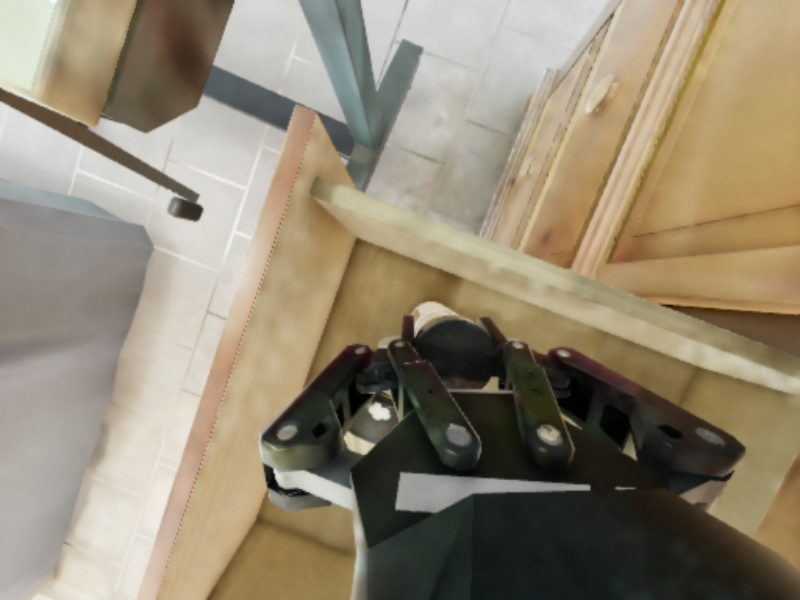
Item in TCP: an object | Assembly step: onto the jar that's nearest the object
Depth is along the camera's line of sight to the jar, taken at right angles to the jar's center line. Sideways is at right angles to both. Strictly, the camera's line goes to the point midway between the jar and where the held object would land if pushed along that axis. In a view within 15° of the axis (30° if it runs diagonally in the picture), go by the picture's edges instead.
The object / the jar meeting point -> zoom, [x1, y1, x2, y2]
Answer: [380, 270, 540, 430]
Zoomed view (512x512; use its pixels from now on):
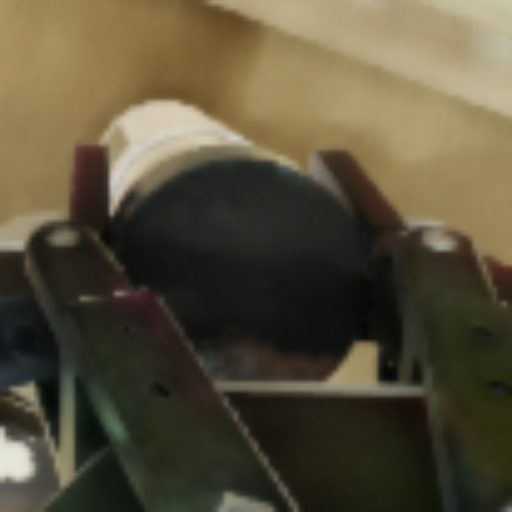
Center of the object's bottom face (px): [222, 265]
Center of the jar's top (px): [206, 236]
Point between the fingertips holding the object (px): [202, 184]
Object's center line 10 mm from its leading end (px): [235, 286]
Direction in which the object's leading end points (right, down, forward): [-0.01, -0.14, 0.99]
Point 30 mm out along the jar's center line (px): [232, 279]
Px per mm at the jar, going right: 4.8
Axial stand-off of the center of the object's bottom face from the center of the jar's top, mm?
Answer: Hard to tell at this size: roughly 17 to 35 mm. A closer look would help.
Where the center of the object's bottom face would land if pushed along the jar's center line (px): [204, 235]
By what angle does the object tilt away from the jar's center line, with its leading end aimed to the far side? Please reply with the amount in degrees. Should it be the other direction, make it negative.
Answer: -5
